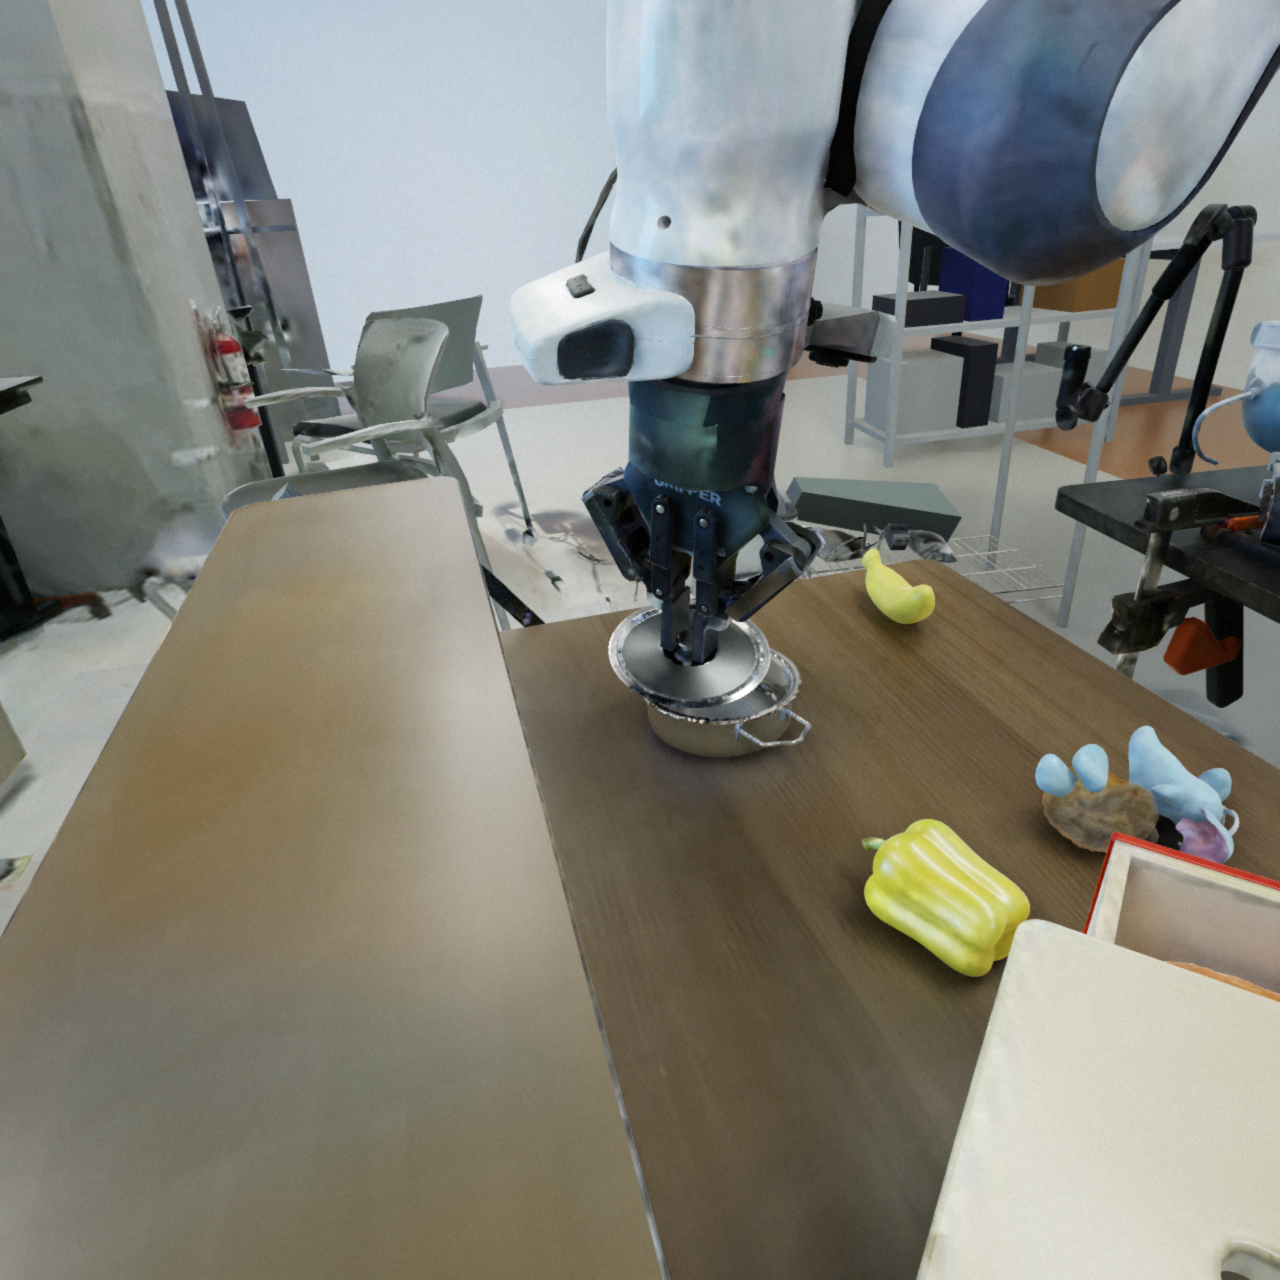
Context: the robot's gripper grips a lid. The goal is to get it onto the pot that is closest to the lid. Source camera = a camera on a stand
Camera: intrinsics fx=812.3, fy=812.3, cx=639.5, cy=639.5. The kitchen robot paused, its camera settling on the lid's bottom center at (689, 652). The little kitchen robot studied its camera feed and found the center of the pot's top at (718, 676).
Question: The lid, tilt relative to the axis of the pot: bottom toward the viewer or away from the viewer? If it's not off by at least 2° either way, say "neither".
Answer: away

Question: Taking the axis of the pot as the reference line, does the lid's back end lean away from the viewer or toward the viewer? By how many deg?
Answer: 13° toward

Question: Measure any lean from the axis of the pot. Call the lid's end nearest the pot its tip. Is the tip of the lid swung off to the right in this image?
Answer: No.

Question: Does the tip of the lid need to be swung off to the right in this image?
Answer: Yes.

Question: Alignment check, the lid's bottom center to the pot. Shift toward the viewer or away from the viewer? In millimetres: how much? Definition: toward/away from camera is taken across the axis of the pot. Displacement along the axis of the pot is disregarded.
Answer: 2.5 mm toward

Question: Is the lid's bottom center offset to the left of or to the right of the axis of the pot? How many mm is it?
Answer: 17.6 mm left

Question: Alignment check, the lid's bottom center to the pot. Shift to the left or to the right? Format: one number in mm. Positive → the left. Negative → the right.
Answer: -17.6

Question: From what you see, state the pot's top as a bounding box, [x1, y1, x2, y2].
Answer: [638, 638, 801, 721]

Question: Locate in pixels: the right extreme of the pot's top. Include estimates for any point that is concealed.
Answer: (801, 674)

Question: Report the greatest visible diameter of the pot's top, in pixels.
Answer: 163

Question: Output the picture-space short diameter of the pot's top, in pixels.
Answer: 83

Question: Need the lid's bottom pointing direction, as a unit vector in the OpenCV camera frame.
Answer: [-0.01, 0.75, 0.66]

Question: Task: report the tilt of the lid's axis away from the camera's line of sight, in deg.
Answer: 48

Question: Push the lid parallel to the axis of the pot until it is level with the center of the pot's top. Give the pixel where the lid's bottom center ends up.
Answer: (689, 675)

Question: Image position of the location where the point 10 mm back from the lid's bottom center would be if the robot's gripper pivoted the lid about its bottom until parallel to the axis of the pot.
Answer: (688, 637)
